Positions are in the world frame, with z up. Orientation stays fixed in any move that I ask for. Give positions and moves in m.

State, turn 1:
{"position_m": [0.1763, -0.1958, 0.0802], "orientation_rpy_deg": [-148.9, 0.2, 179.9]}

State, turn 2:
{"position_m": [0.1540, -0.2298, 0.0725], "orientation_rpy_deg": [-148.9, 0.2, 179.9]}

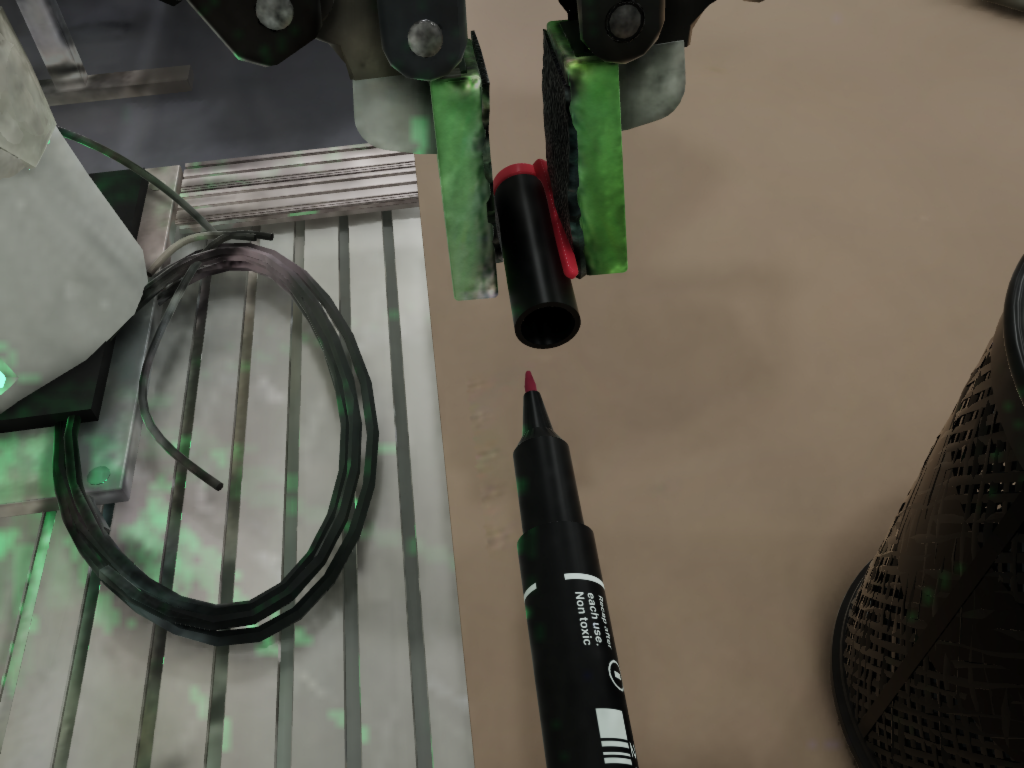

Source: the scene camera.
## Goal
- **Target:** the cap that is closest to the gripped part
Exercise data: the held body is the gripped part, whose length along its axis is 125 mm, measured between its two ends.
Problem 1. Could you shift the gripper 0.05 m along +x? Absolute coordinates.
[0.2040, -0.2298, 0.0725]
